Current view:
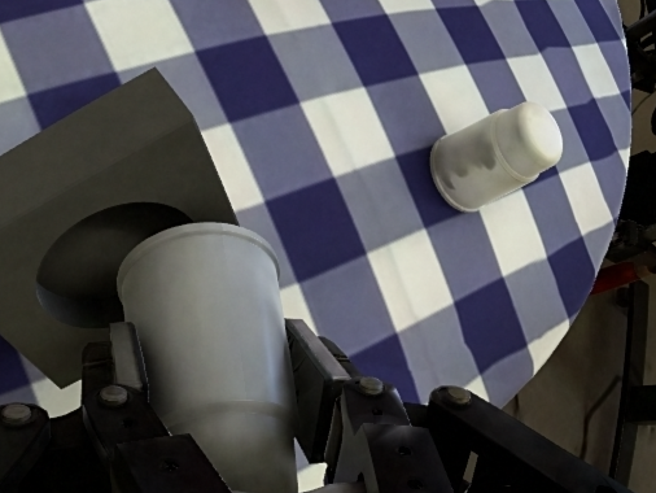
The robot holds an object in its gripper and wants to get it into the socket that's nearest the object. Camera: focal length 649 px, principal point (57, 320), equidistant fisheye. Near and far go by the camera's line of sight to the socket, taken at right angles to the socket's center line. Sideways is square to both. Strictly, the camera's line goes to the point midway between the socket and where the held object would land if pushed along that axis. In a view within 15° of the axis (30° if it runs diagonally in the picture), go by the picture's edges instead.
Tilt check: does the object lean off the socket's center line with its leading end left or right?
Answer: right
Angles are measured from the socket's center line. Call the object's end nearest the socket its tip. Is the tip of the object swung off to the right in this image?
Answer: Yes.
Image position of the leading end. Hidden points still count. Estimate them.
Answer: (198, 277)
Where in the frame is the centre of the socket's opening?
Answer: (121, 270)
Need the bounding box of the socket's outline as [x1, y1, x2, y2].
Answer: [35, 202, 201, 328]
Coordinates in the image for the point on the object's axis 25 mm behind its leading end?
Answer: (209, 355)
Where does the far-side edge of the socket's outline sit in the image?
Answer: (146, 315)
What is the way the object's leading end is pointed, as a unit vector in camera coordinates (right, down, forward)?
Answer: [0.01, -0.82, 0.57]
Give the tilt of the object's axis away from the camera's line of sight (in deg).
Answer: 52
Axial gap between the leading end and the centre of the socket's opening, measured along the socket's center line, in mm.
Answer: 8.8 mm
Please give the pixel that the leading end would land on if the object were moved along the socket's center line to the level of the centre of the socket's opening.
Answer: (186, 256)
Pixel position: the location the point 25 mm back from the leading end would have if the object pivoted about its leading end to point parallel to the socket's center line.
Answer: (235, 347)
